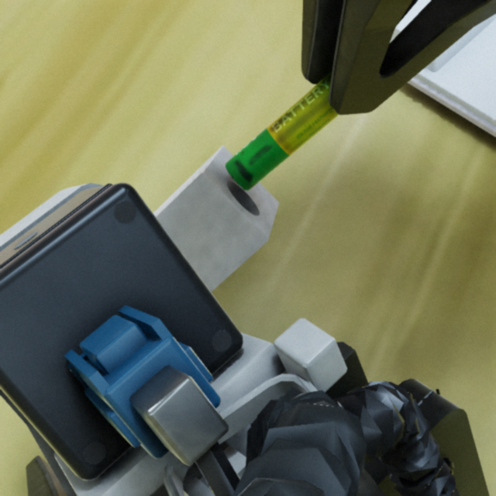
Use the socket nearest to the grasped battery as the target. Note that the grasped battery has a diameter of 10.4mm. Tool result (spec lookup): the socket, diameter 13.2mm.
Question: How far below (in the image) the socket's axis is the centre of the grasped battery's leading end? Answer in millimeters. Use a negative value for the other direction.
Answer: -5.7
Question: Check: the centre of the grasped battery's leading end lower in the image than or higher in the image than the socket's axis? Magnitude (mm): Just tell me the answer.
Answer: 5.7 mm higher
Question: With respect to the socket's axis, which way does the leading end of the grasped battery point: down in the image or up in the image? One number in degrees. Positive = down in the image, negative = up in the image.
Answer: -3
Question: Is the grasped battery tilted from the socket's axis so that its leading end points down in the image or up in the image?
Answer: up
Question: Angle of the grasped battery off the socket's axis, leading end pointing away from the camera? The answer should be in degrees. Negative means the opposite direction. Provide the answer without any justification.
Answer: -3
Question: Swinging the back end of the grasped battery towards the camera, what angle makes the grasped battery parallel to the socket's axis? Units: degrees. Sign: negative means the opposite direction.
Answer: 3
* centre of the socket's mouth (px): [243, 198]
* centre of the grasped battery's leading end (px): [236, 177]
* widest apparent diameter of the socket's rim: 46 px
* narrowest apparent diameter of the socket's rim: 12 px
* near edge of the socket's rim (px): [239, 202]
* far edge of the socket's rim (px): [247, 194]
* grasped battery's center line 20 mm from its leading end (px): [289, 132]
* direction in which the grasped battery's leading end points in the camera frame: [-0.75, 0.62, 0.24]
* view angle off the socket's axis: 75 deg
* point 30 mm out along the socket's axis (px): [320, 126]
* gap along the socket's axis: 2.1 mm
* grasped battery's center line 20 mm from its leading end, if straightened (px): [286, 130]
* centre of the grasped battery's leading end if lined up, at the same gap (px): [248, 193]
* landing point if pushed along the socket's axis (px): [231, 182]
